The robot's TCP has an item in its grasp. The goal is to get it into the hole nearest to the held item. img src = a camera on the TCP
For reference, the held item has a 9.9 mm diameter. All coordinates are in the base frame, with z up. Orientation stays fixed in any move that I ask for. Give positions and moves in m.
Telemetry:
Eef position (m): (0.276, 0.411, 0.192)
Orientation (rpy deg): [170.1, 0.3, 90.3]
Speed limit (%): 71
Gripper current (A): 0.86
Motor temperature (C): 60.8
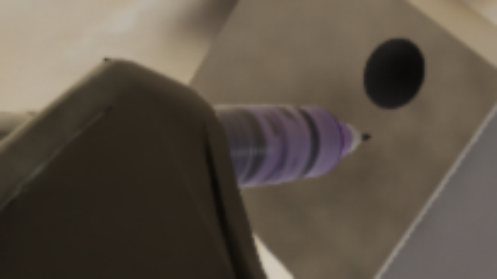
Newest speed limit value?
71%

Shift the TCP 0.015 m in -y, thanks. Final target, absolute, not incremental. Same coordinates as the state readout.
(0.276, 0.396, 0.192)
